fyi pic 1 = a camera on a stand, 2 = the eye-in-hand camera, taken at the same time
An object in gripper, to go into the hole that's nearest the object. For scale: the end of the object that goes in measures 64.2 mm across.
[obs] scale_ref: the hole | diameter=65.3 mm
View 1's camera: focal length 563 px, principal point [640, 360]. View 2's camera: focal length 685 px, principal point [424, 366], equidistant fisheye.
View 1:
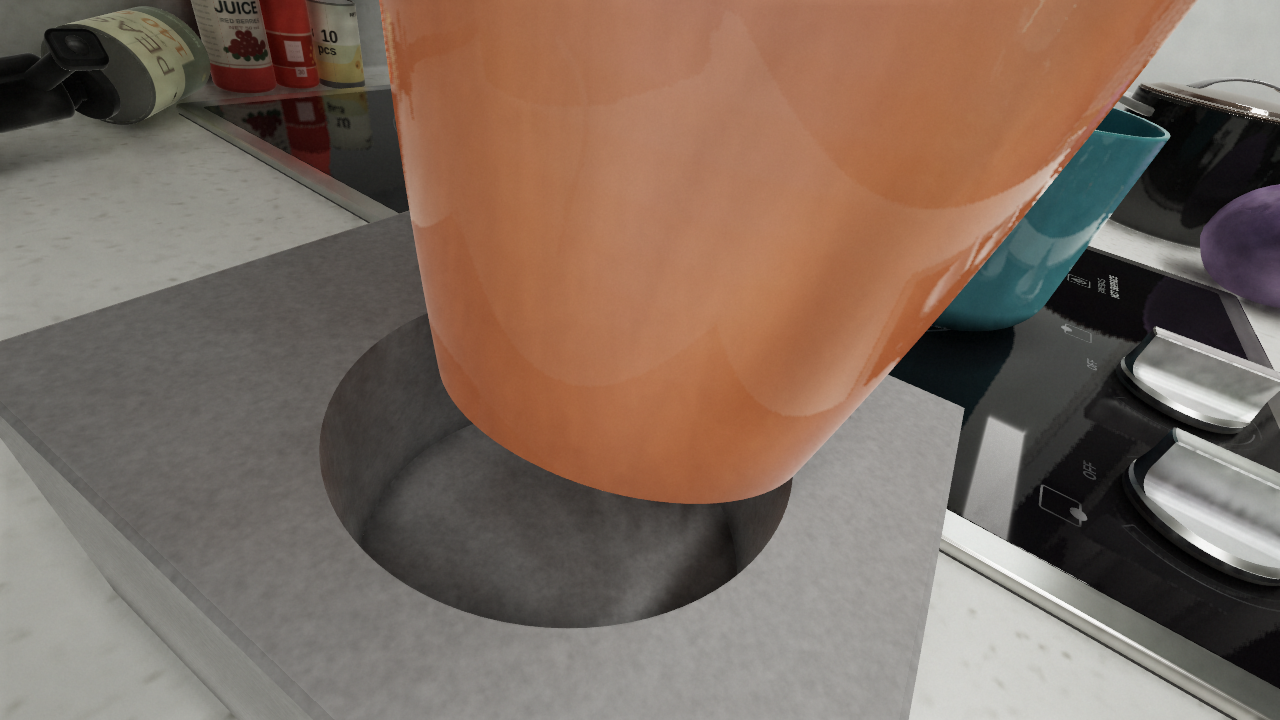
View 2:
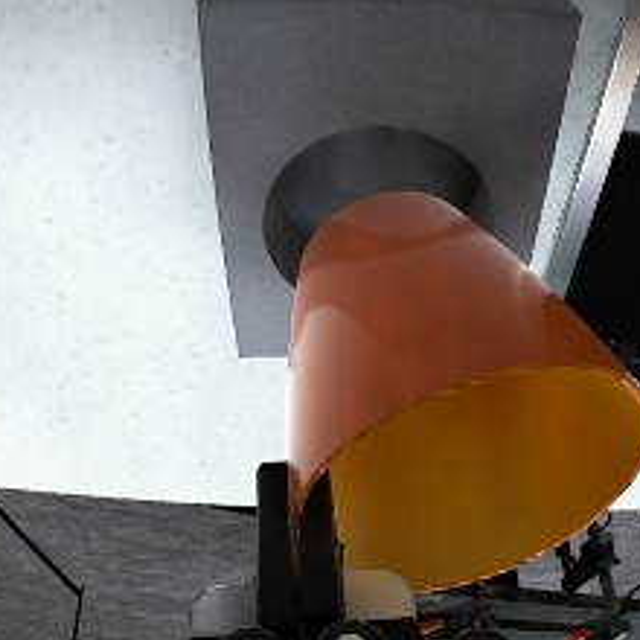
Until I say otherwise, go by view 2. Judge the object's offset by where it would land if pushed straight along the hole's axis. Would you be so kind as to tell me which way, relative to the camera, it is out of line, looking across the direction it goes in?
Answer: Away from the camera
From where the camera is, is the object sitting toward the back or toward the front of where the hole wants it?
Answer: back
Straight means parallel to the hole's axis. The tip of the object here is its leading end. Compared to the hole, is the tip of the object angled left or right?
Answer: Left.
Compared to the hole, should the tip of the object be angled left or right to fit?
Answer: Right.
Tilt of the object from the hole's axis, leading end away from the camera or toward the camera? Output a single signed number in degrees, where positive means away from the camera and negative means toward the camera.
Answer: 0
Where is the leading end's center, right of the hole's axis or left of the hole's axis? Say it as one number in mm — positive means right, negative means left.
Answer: 1.9
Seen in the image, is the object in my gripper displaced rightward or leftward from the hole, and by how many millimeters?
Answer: Rightward, 1.9 mm
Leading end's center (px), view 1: [629, 382]
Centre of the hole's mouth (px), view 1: [572, 407]
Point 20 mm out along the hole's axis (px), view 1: [586, 290]
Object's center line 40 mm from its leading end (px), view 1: [721, 65]
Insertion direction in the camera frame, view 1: [-0.16, 0.79, 0.60]
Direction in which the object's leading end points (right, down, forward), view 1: [-0.26, 0.87, 0.42]
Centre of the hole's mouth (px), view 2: [379, 230]
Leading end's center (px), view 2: [387, 266]
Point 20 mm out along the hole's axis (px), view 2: [380, 274]
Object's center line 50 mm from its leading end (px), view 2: [442, 397]
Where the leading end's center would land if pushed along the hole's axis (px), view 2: [386, 250]
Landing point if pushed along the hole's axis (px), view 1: [621, 420]
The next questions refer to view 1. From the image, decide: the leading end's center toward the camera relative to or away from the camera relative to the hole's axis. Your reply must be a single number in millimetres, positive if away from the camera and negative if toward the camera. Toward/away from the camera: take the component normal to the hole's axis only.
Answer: -1.2
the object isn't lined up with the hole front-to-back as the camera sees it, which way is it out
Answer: forward, toward the camera
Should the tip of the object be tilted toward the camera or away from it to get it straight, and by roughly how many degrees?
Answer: Away from the camera, 11°
